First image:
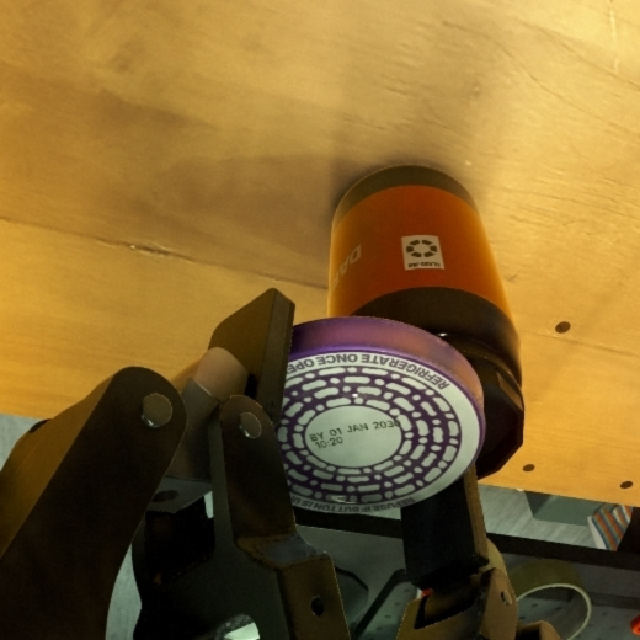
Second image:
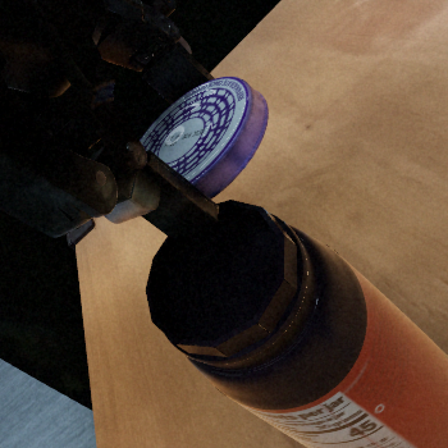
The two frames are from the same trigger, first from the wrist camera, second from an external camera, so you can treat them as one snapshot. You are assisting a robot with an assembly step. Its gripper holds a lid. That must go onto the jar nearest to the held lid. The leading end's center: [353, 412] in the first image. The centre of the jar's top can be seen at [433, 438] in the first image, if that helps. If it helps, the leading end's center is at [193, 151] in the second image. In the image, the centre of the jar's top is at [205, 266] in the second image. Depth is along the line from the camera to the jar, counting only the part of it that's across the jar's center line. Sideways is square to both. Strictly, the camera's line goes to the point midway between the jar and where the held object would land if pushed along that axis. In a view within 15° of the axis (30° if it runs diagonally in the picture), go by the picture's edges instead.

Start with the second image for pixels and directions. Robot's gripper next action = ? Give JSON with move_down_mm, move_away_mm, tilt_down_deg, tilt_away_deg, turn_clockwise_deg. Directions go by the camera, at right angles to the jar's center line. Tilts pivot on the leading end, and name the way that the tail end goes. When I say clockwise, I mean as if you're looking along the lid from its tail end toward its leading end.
{"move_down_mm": 31.6, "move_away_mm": -30.2, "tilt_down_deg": -1, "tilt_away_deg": -1, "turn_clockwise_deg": 0}

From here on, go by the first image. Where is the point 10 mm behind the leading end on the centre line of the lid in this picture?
[353, 444]

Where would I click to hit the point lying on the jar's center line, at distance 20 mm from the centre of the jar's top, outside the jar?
[440, 493]

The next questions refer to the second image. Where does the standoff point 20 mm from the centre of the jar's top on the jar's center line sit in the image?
[169, 238]

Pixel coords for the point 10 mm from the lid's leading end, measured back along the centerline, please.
[176, 137]

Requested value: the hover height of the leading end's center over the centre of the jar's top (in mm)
18.7 mm

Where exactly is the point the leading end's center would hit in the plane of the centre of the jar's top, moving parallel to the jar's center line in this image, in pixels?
[220, 176]

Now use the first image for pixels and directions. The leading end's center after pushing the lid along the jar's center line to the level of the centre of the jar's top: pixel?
[353, 360]
